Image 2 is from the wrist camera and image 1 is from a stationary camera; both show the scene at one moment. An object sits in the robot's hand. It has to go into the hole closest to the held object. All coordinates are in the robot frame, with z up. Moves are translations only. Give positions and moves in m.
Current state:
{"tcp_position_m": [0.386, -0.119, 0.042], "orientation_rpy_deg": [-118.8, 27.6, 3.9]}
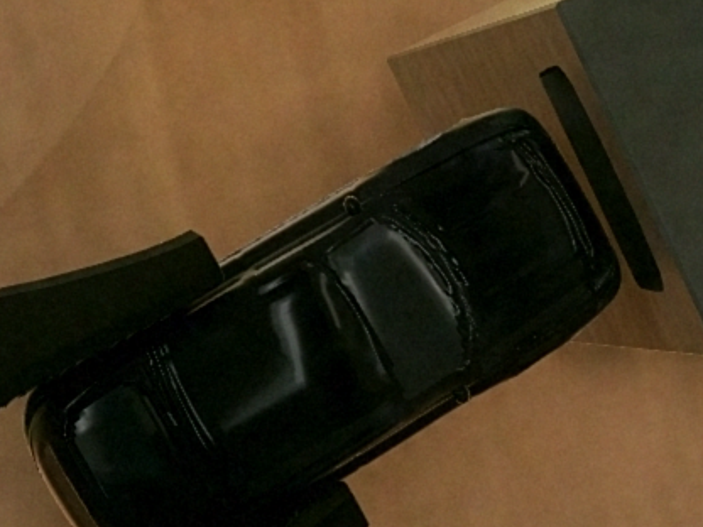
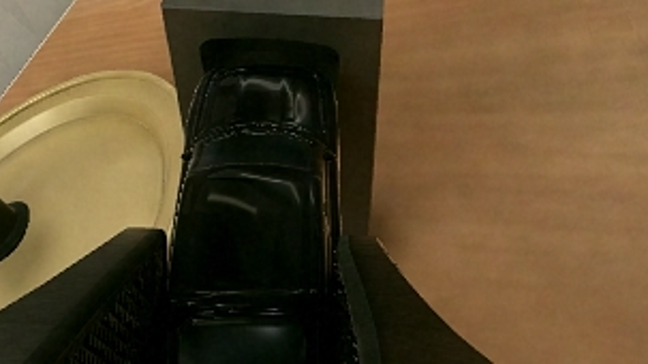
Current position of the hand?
[0.386, -0.119, 0.042]
